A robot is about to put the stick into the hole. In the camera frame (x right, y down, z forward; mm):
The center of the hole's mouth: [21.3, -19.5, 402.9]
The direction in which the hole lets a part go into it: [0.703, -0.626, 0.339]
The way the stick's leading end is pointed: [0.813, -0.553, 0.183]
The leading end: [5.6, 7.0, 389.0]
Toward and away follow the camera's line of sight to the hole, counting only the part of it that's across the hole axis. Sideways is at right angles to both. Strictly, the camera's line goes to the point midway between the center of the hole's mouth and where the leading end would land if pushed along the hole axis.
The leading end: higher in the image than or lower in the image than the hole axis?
lower

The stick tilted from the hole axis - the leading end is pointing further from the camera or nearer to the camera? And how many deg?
nearer, 9°

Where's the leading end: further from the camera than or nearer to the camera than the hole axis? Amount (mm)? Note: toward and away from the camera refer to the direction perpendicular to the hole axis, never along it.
nearer, 3 mm

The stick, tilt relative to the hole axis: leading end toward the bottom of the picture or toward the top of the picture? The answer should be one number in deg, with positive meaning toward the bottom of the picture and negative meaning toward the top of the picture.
7
